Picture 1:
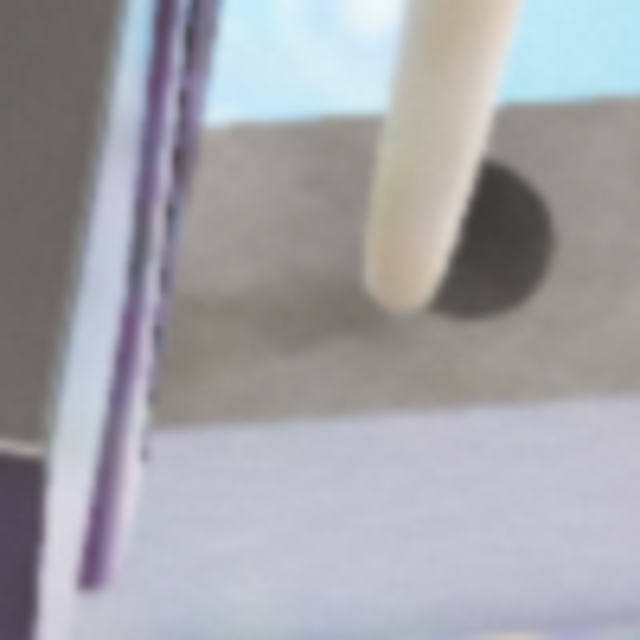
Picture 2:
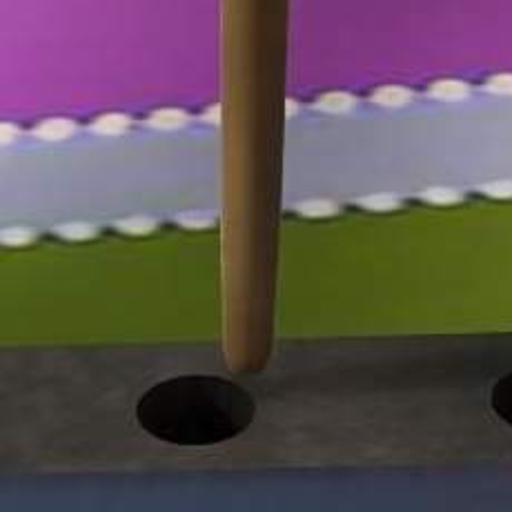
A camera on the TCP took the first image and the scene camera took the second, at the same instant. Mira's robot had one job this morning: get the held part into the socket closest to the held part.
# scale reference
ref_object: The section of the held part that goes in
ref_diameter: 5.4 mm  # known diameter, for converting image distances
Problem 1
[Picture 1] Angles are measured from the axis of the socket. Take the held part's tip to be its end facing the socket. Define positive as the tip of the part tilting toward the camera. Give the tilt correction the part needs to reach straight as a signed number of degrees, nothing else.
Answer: 6
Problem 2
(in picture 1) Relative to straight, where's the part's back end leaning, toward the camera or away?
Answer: It's leaning toward the camera.
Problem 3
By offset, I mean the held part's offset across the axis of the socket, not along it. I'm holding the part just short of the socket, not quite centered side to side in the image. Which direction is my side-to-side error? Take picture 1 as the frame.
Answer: Leftward.
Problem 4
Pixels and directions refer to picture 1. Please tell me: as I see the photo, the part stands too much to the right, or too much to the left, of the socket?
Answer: Too much to the left
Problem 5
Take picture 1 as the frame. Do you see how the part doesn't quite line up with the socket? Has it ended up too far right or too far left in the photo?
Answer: It's ended up too far left.
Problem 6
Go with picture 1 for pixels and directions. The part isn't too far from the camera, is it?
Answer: No, it isn't.
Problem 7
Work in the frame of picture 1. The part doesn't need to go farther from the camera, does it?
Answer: Yes, it does.
